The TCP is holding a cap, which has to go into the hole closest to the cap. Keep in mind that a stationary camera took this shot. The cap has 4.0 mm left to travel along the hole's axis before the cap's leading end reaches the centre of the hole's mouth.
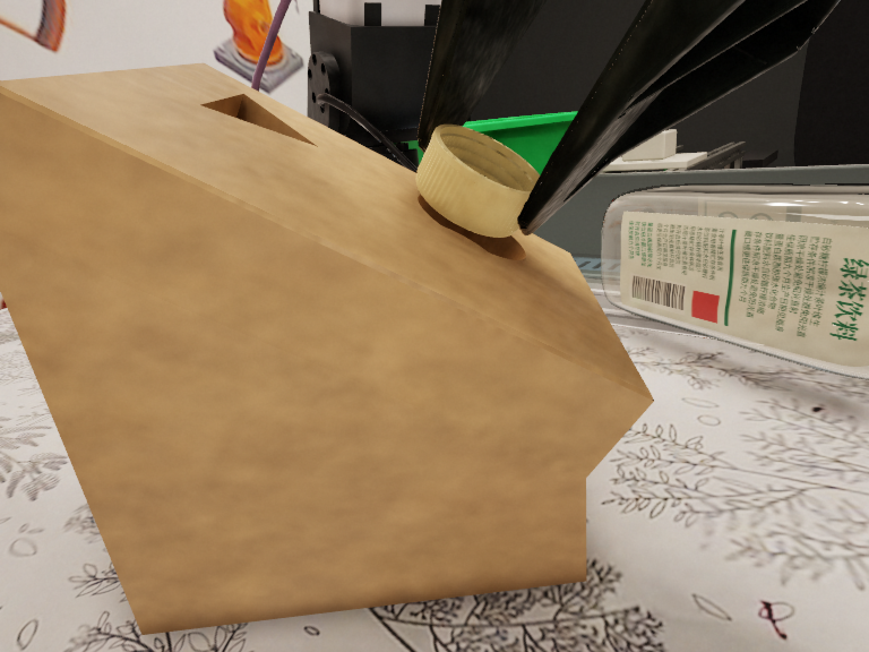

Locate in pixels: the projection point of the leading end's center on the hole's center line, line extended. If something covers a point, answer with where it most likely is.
(480, 212)
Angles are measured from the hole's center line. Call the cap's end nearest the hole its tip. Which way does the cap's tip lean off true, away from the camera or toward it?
Away
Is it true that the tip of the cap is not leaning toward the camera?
Yes
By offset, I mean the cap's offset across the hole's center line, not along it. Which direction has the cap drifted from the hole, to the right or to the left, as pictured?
It has drifted to the left.
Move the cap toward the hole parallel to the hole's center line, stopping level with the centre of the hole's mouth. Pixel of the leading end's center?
(458, 217)
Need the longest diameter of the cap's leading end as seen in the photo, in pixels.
114
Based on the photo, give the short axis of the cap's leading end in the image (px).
45
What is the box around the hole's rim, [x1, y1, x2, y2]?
[417, 193, 525, 260]
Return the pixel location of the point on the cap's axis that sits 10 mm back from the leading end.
(484, 170)
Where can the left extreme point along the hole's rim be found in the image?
(419, 195)
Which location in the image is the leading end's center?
(466, 204)
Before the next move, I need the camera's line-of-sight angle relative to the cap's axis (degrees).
67
